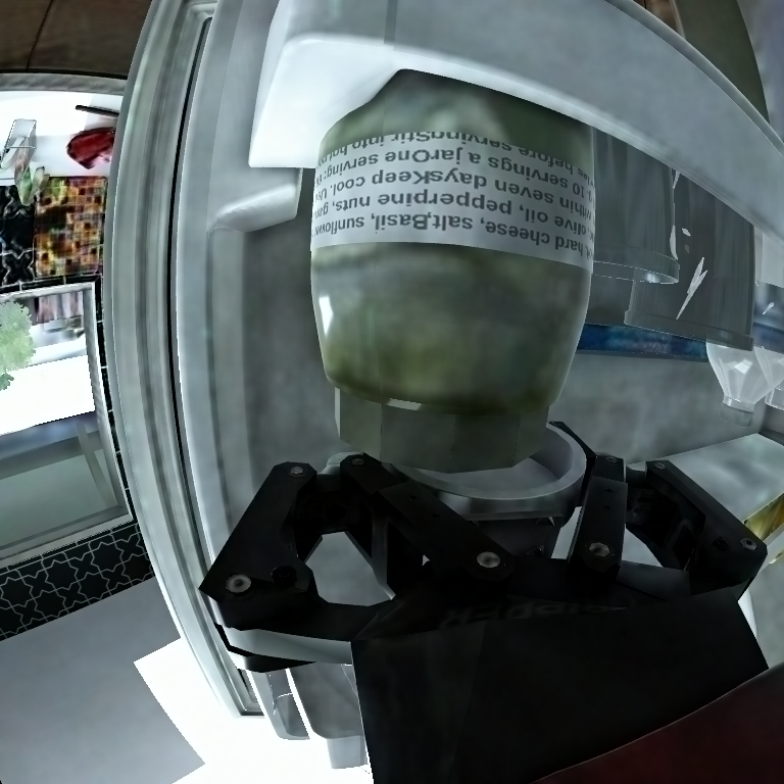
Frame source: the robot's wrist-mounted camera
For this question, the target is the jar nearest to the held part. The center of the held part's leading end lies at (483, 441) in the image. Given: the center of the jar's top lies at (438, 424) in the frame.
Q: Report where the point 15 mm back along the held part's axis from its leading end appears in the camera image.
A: (478, 477)
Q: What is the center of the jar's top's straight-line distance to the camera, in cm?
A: 12.6 cm
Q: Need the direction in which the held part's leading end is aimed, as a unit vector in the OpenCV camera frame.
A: [0.03, -0.95, -0.30]
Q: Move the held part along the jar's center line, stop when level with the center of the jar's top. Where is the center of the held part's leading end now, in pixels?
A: (486, 420)
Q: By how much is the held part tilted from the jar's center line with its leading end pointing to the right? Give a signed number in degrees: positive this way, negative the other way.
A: -1.2
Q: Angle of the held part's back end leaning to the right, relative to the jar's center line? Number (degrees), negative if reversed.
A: 1.2
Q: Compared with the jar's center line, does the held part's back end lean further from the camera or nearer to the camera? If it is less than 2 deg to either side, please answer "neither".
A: neither
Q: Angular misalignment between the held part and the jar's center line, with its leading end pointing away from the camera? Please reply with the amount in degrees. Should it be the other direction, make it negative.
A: -0.9
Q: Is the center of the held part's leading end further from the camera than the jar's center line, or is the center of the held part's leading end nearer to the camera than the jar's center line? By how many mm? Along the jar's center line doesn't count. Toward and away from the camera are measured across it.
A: further, 9.3 mm
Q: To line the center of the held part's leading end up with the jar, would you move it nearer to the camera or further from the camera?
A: nearer
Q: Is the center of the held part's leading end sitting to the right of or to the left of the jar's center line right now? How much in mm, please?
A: right, 16.0 mm
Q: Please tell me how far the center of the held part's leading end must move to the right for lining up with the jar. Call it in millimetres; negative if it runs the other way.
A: -16.0
